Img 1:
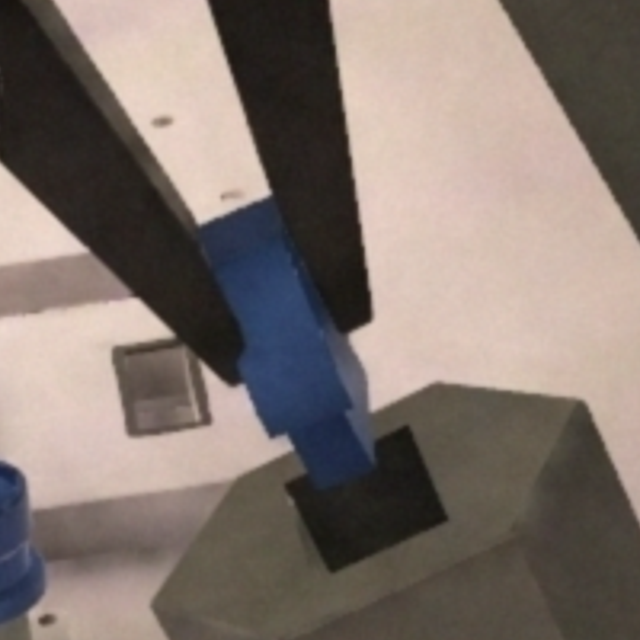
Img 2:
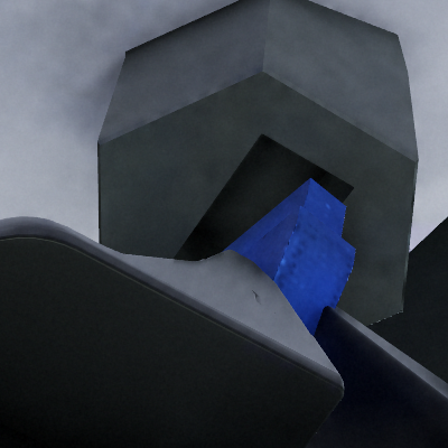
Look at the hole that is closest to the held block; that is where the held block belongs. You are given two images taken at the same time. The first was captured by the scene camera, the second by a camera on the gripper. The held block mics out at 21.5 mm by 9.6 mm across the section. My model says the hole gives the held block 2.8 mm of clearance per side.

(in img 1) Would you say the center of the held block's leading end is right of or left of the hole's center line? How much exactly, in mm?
Right, 1.4 mm
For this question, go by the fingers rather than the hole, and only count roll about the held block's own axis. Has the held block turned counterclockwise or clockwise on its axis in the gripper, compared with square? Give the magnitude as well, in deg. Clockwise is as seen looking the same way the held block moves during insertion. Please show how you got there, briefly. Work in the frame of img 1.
Across its leading end, its midline runs from (314, 442) to (371, 420)
Square in the fingers, that would run from (314, 445) to (370, 417)
So it's rolled about 10° clockwise
Answer: Clockwise, 10 deg
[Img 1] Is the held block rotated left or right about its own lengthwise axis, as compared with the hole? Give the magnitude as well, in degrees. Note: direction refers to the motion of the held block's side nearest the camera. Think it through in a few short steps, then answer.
Across its leading end, its midline runs from (314, 442) to (371, 420)
Matched to the hole, that would run from (314, 445) to (370, 417)
So it's rolled about 10° left
Answer: Left, 10 deg
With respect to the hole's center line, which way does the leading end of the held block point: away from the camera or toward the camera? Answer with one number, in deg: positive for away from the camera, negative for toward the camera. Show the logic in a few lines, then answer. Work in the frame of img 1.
If it were straight, the held block would be seen about 68° from end-on
It's seen about 58° from end-on
Its tail end leans 68 - 58 = 10° toward the camera, so its leading end points away from the camera
Answer: +10
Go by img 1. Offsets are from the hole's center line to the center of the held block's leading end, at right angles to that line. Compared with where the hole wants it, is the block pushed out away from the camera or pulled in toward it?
Pushed out
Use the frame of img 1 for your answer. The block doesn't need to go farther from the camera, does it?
No, it doesn't.
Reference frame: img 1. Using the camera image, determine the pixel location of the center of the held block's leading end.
(342, 431)
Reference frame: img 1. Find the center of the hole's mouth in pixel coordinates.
(362, 501)
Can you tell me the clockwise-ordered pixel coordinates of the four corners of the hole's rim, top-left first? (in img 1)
(283, 483), (408, 424), (450, 520), (312, 584)
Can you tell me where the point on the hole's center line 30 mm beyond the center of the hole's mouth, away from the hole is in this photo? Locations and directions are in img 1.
(239, 255)
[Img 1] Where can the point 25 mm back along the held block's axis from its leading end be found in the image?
(244, 243)
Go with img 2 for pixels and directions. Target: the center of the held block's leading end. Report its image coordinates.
(282, 230)
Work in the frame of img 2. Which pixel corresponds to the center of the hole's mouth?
(255, 231)
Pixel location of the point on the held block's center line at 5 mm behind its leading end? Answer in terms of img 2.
(277, 253)
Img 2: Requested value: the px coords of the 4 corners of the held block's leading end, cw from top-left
(219, 252), (310, 177), (346, 206), (255, 279)
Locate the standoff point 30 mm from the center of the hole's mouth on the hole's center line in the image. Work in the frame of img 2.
(243, 361)
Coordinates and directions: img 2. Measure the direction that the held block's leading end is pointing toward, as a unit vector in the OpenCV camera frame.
[0.07, -0.56, 0.82]
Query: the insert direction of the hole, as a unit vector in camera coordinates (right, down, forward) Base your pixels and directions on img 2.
[-0.04, -0.45, 0.89]
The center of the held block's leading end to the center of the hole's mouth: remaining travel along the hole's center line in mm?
5.9 mm
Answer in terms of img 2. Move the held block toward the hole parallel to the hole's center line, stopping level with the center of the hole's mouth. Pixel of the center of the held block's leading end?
(283, 208)
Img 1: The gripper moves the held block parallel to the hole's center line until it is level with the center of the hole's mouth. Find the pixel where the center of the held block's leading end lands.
(365, 477)
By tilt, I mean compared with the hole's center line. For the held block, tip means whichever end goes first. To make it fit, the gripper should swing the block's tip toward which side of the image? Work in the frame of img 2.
Left
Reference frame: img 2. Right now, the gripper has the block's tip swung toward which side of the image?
Right
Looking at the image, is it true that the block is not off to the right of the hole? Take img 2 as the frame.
No
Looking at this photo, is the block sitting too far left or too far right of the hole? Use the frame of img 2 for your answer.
It's sitting too far right.
